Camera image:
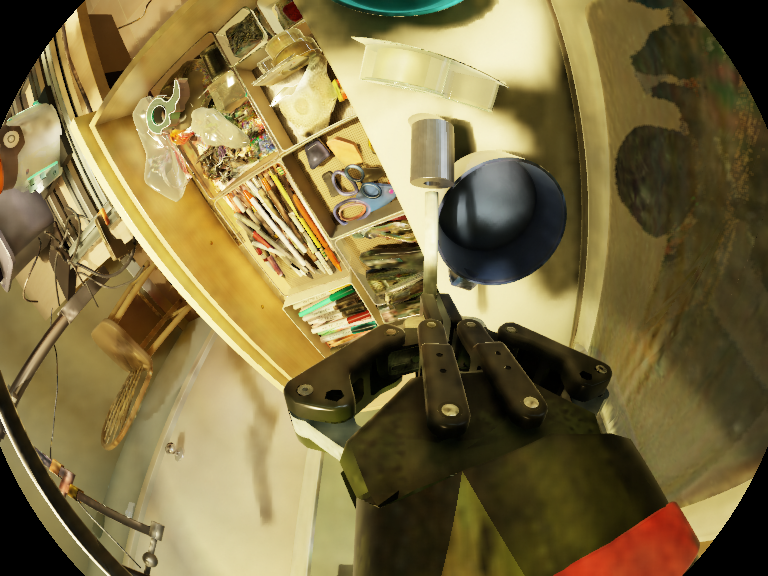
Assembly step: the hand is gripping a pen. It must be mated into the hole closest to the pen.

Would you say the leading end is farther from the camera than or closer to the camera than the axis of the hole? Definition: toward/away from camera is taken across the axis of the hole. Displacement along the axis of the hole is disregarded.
Closer
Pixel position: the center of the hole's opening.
(432, 183)
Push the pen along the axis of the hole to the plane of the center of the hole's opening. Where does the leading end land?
(431, 180)
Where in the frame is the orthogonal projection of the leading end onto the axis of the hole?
(431, 195)
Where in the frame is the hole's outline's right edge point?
(440, 184)
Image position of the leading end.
(431, 192)
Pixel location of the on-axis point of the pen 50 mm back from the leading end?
(430, 277)
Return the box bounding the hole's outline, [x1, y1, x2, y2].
[423, 181, 440, 185]
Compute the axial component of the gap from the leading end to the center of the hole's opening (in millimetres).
7.5 mm
